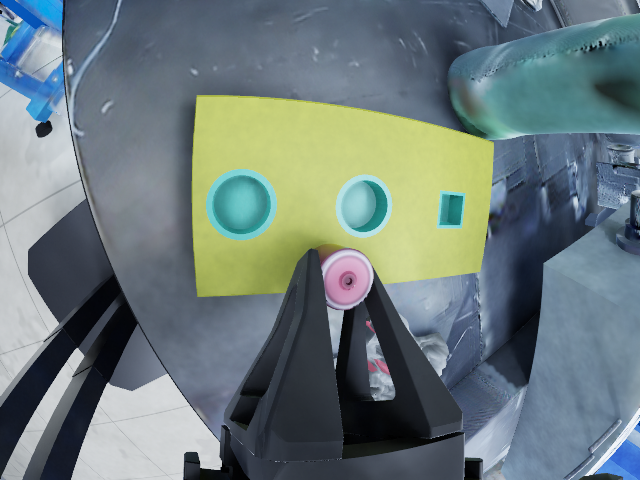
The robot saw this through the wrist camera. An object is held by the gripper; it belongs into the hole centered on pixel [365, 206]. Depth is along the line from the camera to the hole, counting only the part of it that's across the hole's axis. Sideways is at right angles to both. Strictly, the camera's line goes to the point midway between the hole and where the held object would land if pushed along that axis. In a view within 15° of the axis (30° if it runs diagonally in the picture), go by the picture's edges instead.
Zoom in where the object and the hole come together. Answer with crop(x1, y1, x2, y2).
crop(180, 100, 430, 350)
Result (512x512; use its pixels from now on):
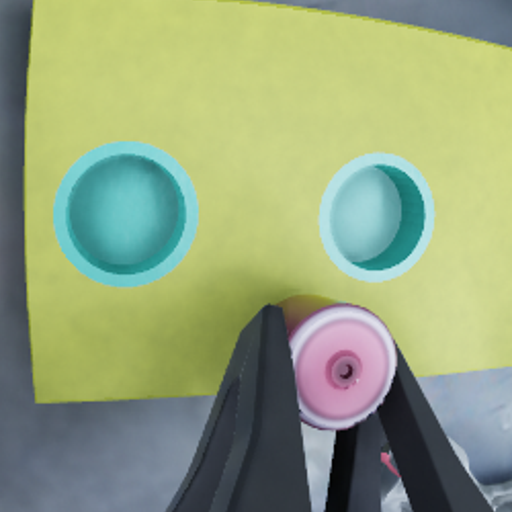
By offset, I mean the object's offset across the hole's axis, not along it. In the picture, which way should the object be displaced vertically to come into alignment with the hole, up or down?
Up
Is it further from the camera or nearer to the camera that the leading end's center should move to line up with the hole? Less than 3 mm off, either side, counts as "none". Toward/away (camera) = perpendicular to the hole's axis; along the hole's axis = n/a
Further
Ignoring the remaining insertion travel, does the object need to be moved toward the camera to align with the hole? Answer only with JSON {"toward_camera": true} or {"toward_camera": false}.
{"toward_camera": false}
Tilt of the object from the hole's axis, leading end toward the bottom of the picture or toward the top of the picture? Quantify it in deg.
7° down
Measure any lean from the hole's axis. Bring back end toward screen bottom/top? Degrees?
Toward screen bottom, 7°
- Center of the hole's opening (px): (379, 218)
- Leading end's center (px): (304, 350)
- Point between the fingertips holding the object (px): (318, 331)
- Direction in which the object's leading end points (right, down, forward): [-0.34, -0.09, 0.93]
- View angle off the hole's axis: 28°
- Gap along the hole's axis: 12 mm
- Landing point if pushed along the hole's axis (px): (288, 335)
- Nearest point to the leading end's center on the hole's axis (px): (403, 223)
